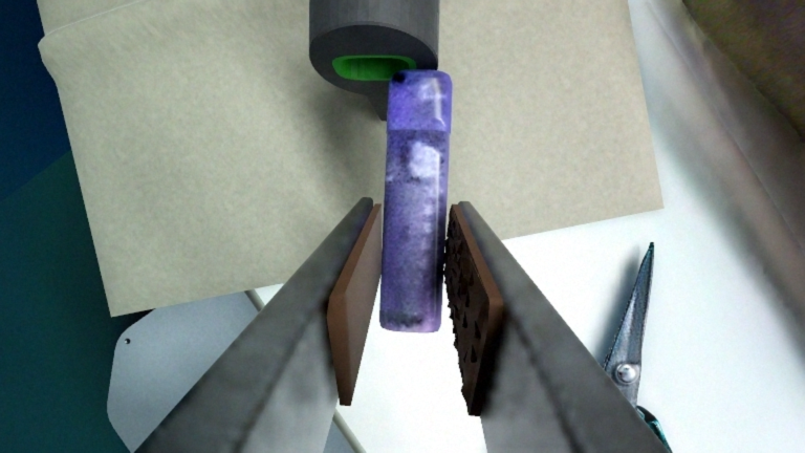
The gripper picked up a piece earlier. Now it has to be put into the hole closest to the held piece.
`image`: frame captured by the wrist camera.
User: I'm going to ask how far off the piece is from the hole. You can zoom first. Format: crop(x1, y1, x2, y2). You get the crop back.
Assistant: crop(160, 40, 520, 400)
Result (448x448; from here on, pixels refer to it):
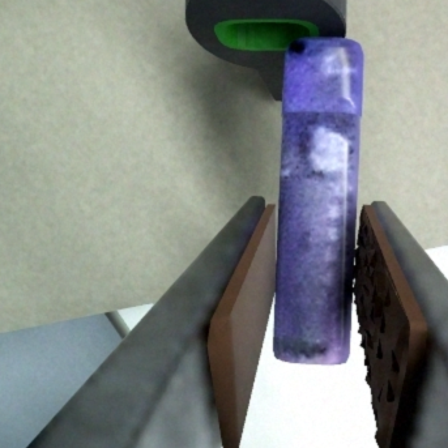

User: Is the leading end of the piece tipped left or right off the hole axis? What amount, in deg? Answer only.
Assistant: 1.2° right

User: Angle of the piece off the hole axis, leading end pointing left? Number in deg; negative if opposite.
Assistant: -1.2

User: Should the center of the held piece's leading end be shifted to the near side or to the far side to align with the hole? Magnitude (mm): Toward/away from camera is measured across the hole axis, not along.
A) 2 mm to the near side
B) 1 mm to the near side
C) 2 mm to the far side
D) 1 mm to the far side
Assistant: A

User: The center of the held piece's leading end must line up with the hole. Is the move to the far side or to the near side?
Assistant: Near side
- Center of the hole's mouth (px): [267, 36]
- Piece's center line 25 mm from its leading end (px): [320, 140]
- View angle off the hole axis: 61.8°
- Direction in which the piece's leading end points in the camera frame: [0.04, -1.00, -0.03]
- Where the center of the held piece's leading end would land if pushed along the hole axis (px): [324, 42]
